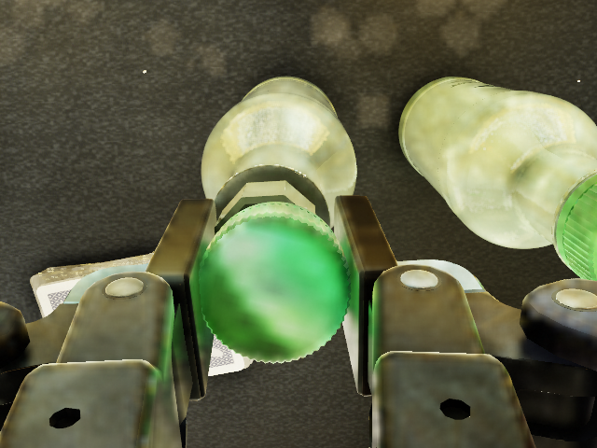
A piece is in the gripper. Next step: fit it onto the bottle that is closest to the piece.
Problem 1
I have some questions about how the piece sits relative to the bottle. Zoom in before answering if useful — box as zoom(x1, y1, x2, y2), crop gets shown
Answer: zoom(180, 170, 380, 370)
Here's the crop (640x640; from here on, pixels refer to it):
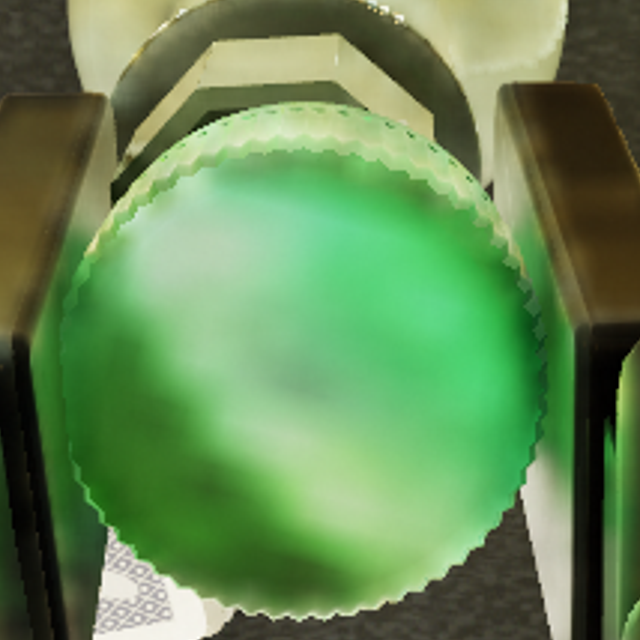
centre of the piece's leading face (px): x=307, y=319
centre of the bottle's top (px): x=277, y=241
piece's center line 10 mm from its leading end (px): x=303, y=361
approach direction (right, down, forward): [0.00, -0.30, 0.96]
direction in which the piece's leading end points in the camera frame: [-0.02, -0.15, 0.99]
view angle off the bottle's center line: 20 degrees
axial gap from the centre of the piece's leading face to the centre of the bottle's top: 0.3 cm
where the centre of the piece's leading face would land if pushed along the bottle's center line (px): x=309, y=298
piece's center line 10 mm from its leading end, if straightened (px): x=299, y=387
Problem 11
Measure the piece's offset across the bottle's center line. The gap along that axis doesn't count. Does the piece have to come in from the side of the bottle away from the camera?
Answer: Yes
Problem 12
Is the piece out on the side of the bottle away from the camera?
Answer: Yes
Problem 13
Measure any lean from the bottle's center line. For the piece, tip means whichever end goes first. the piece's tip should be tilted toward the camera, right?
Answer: yes
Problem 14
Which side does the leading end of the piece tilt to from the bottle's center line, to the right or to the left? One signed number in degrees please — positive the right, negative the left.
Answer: 0
